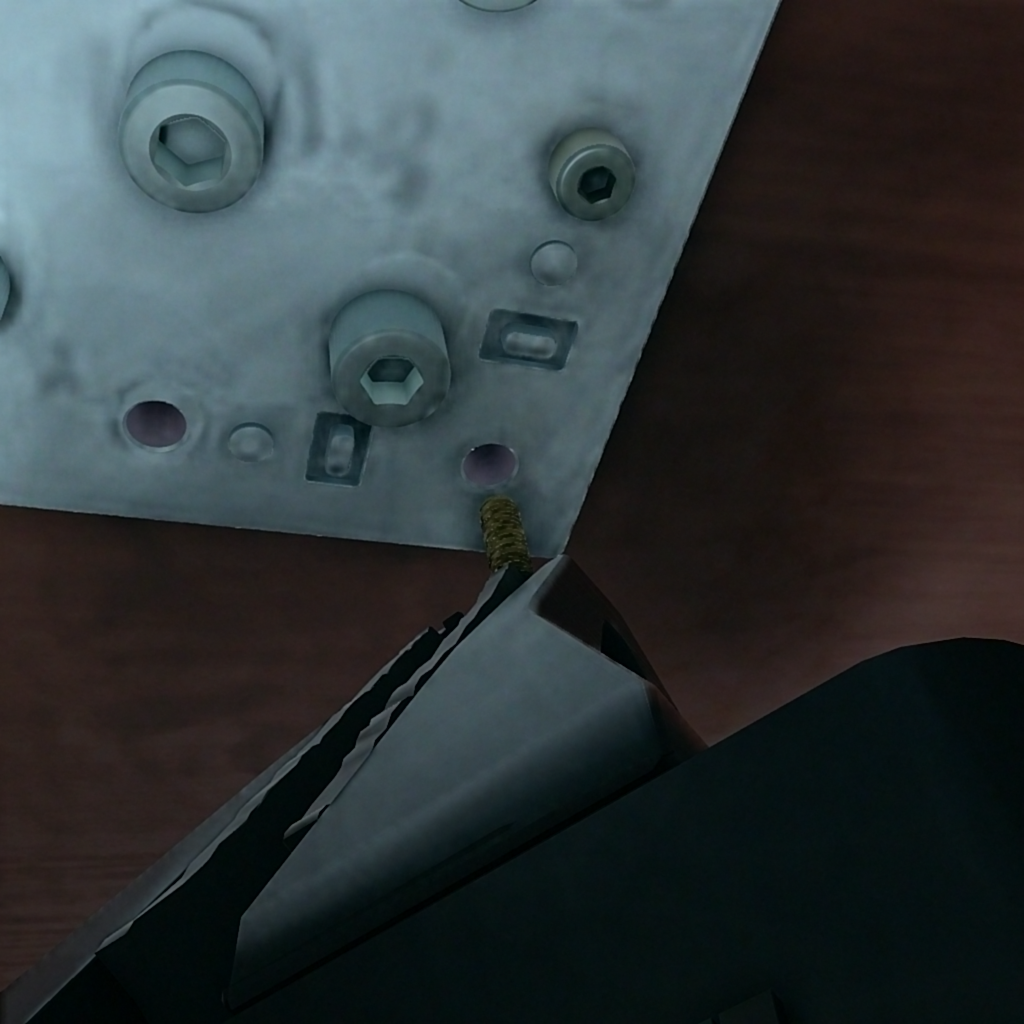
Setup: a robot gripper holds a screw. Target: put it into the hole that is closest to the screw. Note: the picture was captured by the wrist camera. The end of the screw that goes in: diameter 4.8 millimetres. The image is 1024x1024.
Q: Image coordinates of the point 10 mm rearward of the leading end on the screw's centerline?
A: (509, 560)
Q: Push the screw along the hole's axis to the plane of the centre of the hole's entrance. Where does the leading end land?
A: (494, 490)
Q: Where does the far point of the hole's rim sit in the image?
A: (494, 486)
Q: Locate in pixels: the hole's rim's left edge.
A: (463, 472)
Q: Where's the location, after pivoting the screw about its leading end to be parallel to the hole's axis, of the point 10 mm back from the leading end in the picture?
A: (510, 561)
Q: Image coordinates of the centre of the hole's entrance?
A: (489, 466)
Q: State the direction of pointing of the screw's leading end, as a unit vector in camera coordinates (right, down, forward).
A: [-0.15, -0.63, 0.76]
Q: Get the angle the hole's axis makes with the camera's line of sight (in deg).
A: 39
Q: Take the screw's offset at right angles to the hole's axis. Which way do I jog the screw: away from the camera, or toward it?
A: toward
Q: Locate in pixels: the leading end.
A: (497, 505)
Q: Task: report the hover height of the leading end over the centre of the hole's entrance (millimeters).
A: 3.0
